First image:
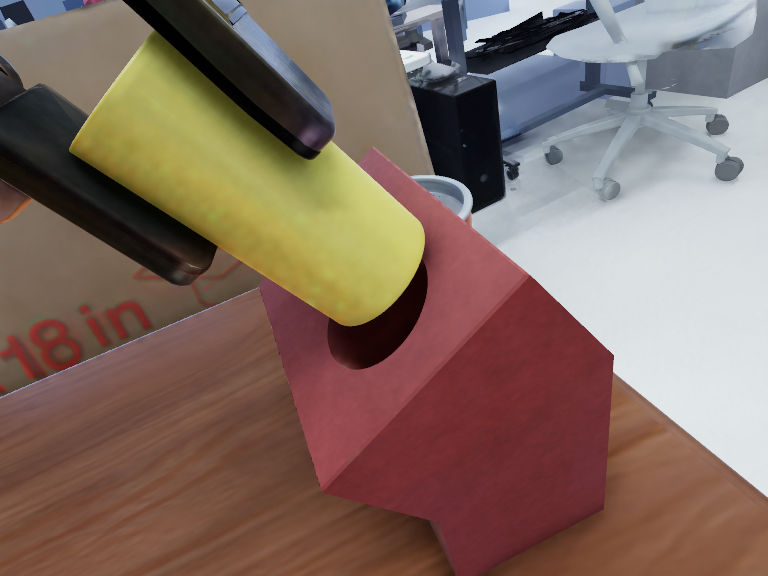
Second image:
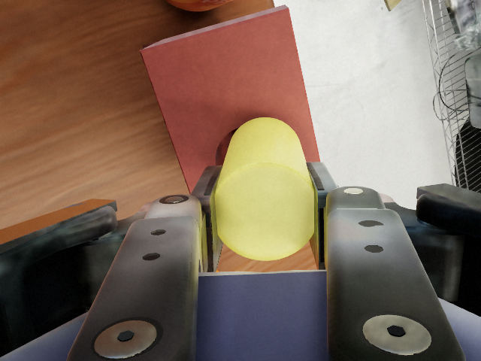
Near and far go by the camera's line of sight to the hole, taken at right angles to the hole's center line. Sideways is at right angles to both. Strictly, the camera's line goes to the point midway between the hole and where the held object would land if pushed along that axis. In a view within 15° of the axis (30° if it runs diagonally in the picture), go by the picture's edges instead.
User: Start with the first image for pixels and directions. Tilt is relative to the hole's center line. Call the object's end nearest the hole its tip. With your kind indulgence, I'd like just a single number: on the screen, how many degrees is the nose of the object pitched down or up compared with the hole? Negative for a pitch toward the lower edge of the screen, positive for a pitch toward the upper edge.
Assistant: -2.4°

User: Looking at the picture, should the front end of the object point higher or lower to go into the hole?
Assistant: higher

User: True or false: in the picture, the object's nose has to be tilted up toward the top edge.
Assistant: True

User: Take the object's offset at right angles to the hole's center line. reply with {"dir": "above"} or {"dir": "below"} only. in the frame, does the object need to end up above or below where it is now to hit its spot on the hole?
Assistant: {"dir": "below"}

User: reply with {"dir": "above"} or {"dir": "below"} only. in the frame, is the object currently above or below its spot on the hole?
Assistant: {"dir": "above"}

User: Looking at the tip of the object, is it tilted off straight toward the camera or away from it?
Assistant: Toward
